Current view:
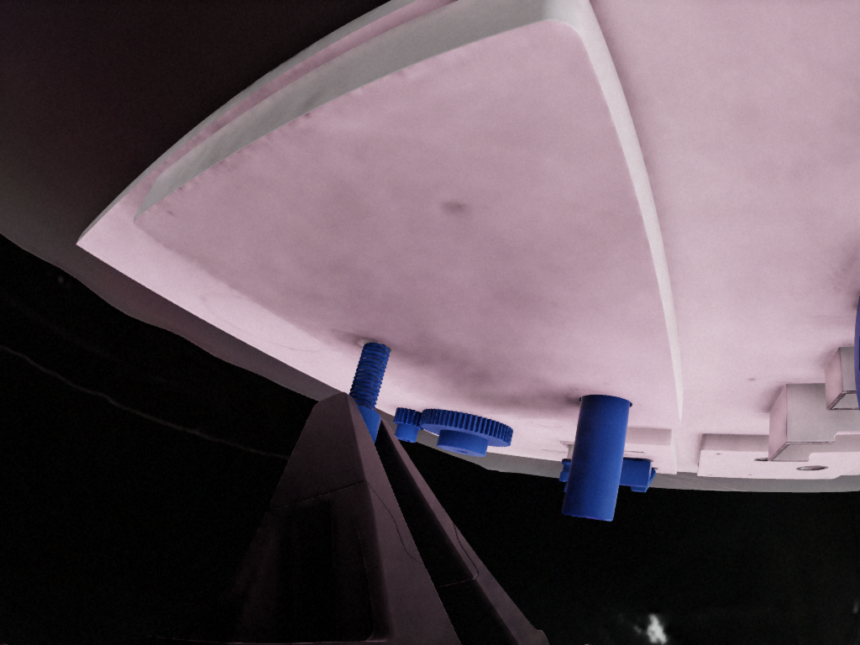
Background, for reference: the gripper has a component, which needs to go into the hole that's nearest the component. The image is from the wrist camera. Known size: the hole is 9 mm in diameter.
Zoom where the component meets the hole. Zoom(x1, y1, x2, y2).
zoom(340, 310, 470, 440)
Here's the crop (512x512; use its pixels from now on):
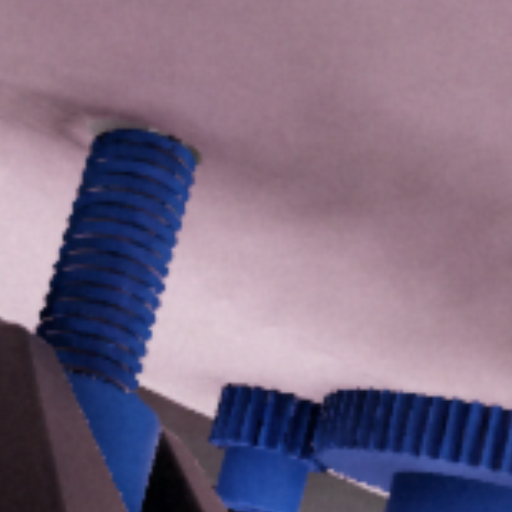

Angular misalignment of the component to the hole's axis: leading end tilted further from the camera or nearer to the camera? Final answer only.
further

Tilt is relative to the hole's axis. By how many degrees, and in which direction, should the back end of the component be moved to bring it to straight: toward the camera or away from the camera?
11°, away from the camera
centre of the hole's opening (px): (143, 144)
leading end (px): (144, 155)
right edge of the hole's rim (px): (200, 161)
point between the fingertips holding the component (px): (64, 399)
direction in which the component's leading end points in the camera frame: [0.19, -0.83, 0.53]
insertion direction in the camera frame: [0.24, -0.90, 0.36]
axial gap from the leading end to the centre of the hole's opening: 2 mm
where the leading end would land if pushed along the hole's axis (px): (150, 136)
